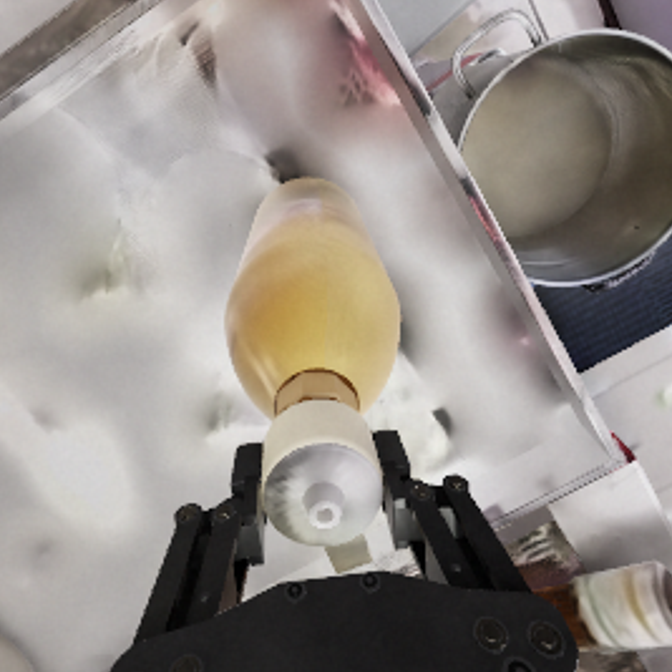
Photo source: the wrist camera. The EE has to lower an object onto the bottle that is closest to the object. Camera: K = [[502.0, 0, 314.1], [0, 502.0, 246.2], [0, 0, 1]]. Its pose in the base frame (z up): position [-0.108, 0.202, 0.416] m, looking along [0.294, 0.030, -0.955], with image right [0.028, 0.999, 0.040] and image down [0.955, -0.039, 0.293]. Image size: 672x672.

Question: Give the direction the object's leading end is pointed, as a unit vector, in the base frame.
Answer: [0.09, -0.01, -1.00]
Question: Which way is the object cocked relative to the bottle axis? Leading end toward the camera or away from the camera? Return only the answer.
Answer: away
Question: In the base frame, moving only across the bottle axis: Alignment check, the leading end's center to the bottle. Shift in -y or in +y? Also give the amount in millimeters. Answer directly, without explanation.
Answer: 0.1 mm +y
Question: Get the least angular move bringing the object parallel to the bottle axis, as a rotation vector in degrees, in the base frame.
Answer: [0, 5, 0]
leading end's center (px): [318, 447]
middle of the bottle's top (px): [317, 428]
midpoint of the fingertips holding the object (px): [318, 451]
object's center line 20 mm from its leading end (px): [322, 487]
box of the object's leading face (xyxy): [263, 397, 373, 495]
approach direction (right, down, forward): [-0.04, -0.29, 0.96]
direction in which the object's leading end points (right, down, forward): [-0.04, -0.21, 0.98]
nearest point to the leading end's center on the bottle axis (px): [319, 452]
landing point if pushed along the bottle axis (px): [317, 423]
